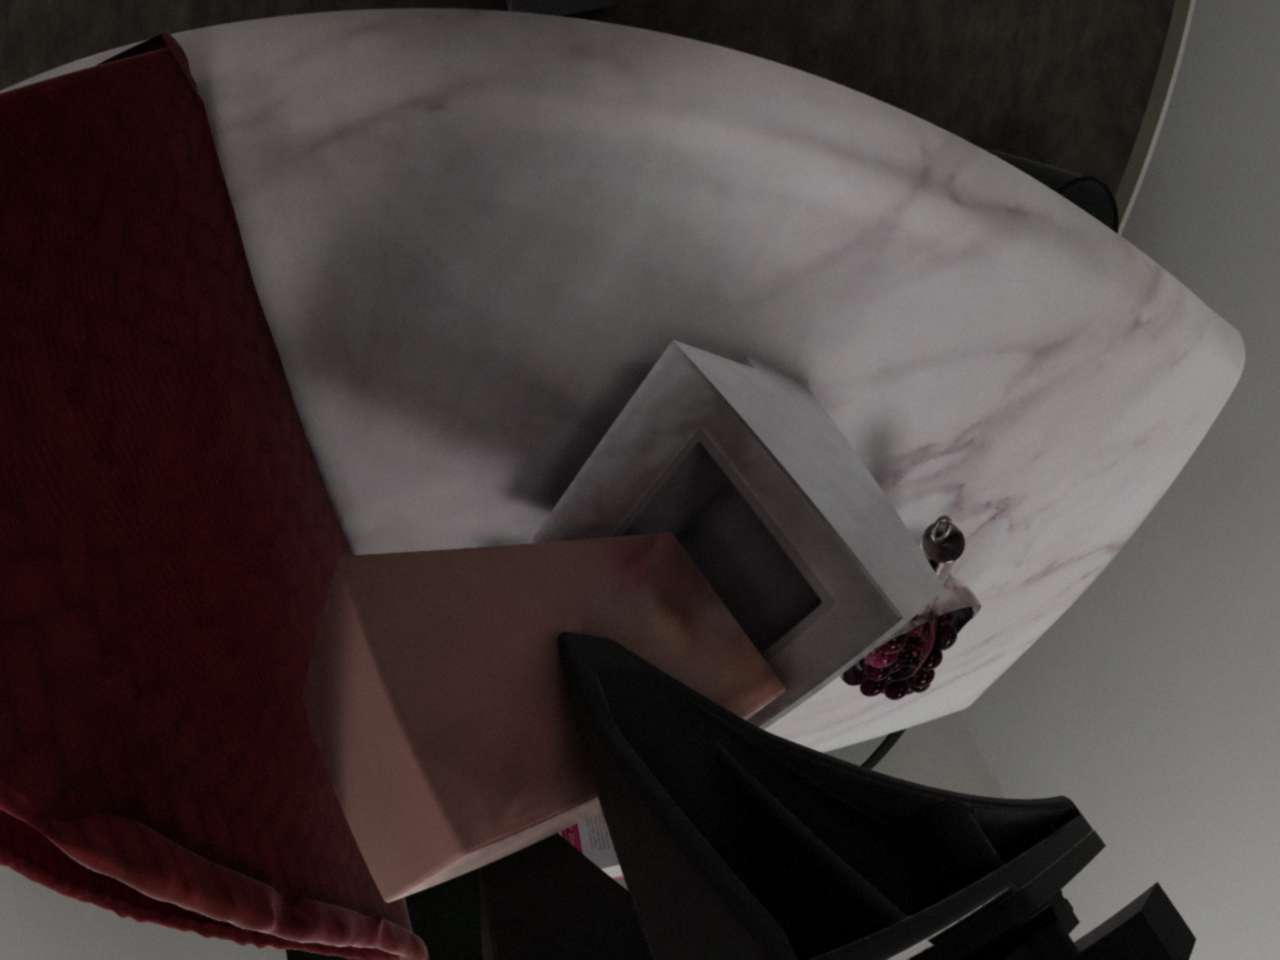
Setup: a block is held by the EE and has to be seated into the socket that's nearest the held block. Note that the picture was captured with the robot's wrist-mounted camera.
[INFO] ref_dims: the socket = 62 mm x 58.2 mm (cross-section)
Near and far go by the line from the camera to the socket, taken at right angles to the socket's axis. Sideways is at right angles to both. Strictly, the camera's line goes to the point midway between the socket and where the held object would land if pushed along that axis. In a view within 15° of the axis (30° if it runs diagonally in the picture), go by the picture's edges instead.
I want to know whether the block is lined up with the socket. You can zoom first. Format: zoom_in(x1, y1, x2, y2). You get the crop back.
zoom_in(190, 240, 910, 960)
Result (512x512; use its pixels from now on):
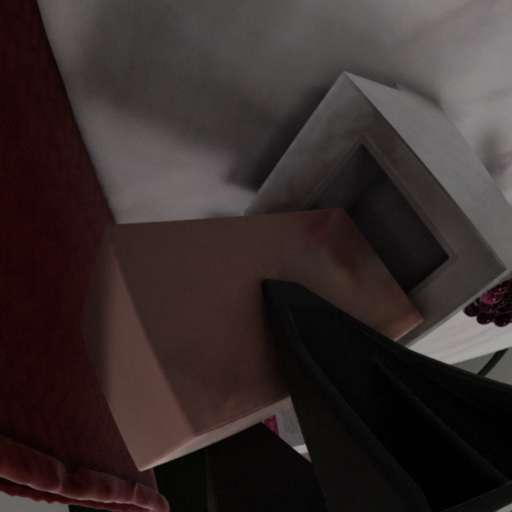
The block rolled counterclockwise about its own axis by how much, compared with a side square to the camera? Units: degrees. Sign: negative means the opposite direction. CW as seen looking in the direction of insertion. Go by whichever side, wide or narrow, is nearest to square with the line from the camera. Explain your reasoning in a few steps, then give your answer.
Across its leading end, its midline runs from (305, 250) to (375, 355)
Square to the camera, that would run from (316, 241) to (361, 362)
So it's rolled about 17° counterclockwise
Final answer: 17
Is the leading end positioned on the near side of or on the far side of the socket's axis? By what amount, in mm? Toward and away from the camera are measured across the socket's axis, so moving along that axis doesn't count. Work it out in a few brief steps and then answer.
Leading end at (338, 301), socket at (355, 246)
Gap along the axis ≈ 1.0 mm
Pushed straight in, it lands at (340, 301)
Its miss has a component of 28.0 px to the far side
Scale that way ≈ 1.81 px/mm
Offset = 28.0 / 1.81 = 15.5 mm
Final answer: 15.5 mm to the far side
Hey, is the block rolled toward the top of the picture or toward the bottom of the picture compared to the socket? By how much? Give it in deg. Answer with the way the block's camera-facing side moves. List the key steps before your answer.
Across its leading end, its midline runs from (305, 250) to (375, 355)
Matched to the socket, that would run from (305, 249) to (374, 356)
So it's rolled about 1° toward the top of the picture
Final answer: 1° up
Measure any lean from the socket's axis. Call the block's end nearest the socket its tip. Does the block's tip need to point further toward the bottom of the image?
Yes
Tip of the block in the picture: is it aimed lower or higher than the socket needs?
higher
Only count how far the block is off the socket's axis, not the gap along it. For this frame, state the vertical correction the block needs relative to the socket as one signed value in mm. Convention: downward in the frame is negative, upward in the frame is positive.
+21.2 mm
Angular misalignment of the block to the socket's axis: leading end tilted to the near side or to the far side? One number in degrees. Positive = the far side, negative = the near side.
1
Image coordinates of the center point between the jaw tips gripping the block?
(245, 347)
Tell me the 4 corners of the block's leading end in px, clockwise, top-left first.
(343, 206), (425, 319), (334, 383), (273, 286)
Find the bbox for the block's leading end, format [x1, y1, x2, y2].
[273, 206, 425, 383]
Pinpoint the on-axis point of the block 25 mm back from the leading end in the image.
(298, 316)
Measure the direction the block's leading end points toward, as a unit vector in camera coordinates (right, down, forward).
[0.66, 0.01, 0.75]
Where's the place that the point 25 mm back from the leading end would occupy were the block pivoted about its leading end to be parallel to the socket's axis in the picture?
(296, 314)
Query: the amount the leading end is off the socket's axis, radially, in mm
26.3
